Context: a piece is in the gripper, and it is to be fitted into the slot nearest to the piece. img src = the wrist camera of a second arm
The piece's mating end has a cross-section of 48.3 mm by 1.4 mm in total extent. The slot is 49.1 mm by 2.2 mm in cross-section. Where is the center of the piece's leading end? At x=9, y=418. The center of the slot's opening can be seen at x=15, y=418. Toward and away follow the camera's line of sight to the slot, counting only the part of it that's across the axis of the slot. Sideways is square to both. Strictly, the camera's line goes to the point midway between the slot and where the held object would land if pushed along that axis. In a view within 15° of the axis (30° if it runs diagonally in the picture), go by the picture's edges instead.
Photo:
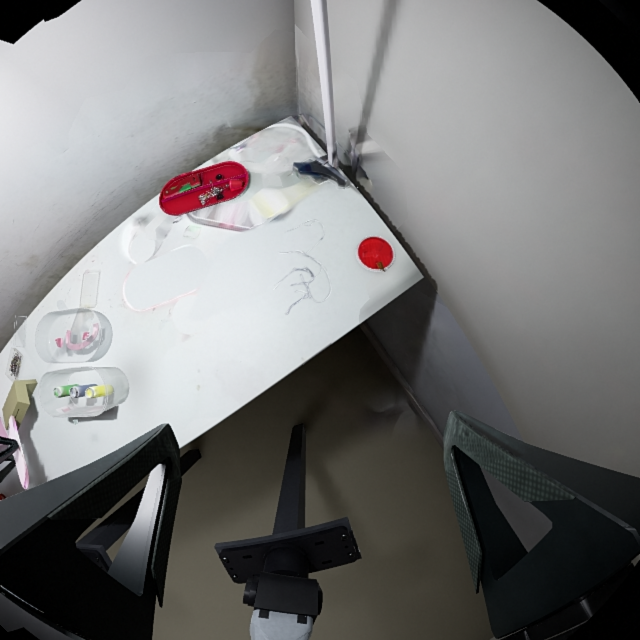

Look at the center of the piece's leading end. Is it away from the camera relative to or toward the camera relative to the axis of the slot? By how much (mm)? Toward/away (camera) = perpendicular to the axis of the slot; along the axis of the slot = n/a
Unclear from this view: probably between 7.0 mm toward and 4.0 mm away. A closer look or another angle would help.
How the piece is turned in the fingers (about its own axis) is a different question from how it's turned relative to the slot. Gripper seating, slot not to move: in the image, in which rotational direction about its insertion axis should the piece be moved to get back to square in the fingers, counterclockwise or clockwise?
Counterclockwise
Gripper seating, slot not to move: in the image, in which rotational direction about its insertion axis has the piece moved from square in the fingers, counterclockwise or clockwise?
Clockwise
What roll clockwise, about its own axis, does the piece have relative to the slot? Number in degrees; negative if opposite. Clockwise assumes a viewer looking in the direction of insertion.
-5
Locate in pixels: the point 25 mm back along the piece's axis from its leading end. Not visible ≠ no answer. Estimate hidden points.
x=12, y=430
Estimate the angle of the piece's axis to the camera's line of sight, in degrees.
51°
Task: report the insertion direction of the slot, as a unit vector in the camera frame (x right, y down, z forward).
[-0.72, -0.57, 0.40]
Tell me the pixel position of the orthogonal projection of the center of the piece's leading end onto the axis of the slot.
x=15, y=419
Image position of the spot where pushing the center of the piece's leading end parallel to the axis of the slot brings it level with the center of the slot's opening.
x=9, y=417
